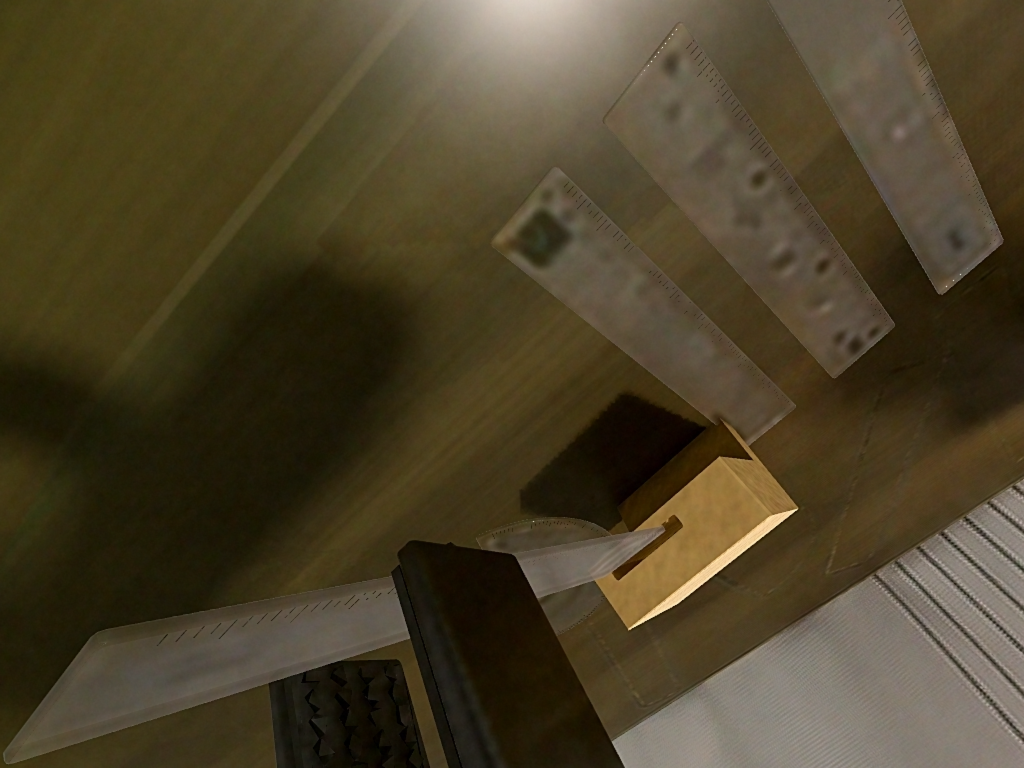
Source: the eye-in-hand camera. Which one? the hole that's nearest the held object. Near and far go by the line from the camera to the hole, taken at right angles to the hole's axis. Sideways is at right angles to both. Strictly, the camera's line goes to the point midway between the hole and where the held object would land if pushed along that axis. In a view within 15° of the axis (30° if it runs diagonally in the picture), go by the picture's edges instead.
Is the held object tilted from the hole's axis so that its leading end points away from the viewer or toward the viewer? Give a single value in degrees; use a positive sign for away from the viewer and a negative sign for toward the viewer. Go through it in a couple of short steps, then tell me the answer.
If it were straight, the held object would be seen about 23° from end-on
It's seen about 24° from end-on
Its back end leans 24 - 23 = 1° away from the viewer, so its leading end points toward the viewer
Final answer: -1

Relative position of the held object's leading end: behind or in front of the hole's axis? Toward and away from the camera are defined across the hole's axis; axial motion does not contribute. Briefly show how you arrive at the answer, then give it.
Leading end at (634, 551), hole at (645, 548)
Gap along the axis ≈ 5.5 mm
Pushed straight in, it lands at (640, 550)
Its miss has a component of 5.3 px away from the viewer
Scale that way ≈ 2.79 px/mm
Offset = 5.3 / 2.79 = 1.9 mm
Final answer: Behind

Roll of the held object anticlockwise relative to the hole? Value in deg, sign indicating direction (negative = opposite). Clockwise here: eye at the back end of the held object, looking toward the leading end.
-3

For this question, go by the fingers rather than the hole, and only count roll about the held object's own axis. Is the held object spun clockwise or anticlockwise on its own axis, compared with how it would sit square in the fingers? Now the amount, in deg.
Clockwise, 1°

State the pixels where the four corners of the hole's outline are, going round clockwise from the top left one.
(609, 569), (674, 513), (684, 525), (617, 581)

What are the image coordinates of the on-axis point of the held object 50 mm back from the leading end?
(557, 571)

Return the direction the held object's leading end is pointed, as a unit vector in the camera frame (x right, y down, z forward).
[0.57, 0.13, 0.81]

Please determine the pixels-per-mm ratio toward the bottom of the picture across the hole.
3.2

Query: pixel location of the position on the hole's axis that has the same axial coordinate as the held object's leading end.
(639, 549)

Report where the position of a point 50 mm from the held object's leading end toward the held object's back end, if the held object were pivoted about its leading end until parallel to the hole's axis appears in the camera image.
(560, 571)
